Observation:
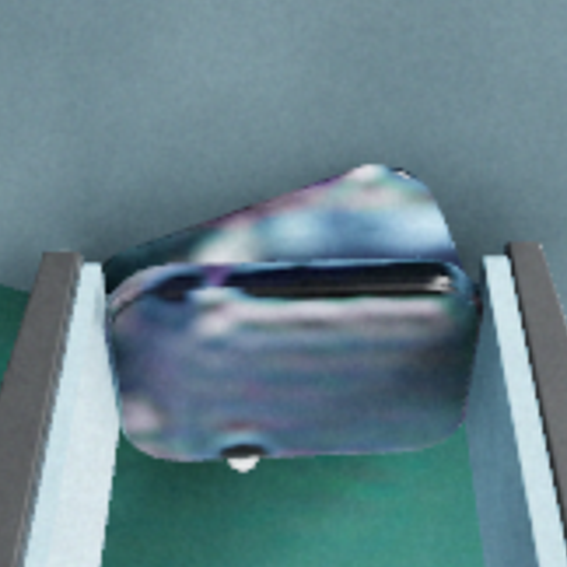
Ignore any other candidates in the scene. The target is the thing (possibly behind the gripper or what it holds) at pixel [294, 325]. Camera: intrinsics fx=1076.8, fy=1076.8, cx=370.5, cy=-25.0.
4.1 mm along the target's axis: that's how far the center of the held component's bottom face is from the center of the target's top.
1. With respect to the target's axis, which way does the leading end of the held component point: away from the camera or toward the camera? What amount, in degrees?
Toward, 10.4°

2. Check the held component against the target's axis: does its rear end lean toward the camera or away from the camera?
Away

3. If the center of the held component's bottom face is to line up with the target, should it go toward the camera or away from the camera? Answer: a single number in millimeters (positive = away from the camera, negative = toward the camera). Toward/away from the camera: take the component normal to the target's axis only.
0

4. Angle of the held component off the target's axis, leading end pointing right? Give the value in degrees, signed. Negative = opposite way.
0.8

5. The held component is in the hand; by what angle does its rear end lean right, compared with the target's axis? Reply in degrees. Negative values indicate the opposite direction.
-0.8
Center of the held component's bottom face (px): (295, 349)
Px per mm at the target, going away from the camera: 5.8
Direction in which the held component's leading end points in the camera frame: [-0.07, -0.59, 0.81]
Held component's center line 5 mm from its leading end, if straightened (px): (296, 379)
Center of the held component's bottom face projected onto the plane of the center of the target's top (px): (295, 326)
